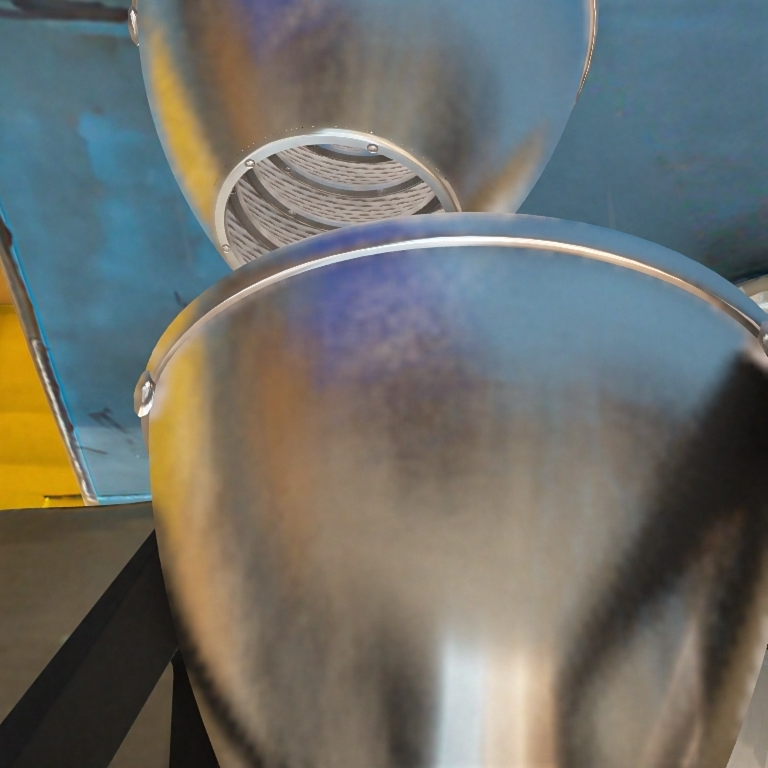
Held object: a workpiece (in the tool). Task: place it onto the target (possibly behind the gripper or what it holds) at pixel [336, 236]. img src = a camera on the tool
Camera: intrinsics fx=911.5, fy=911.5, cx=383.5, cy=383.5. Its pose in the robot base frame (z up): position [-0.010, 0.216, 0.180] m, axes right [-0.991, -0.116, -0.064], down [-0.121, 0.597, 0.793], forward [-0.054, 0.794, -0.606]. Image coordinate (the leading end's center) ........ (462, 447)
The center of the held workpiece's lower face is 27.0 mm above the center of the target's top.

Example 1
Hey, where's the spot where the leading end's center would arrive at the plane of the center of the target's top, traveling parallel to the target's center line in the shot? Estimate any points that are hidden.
(465, 274)

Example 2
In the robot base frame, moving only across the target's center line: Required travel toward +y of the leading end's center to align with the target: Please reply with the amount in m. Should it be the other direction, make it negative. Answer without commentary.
-0.004

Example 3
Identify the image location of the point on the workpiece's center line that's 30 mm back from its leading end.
(463, 718)

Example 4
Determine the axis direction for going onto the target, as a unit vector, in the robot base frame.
[0.00, 0.00, -1.00]

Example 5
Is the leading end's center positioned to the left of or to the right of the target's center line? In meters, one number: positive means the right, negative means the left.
0.017

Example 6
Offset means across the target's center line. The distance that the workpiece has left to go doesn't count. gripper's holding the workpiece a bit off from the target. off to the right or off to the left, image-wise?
to the right

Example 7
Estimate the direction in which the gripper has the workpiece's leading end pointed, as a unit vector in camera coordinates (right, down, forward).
[0.05, -0.80, 0.60]

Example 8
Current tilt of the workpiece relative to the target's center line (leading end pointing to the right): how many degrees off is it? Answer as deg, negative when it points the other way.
-1

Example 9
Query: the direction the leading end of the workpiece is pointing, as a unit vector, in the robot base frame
[0.02, -0.01, -1.00]

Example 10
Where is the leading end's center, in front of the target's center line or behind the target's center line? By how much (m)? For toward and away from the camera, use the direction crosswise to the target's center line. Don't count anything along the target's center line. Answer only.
behind, 0.005 m

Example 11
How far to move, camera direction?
5 mm toward the camera.
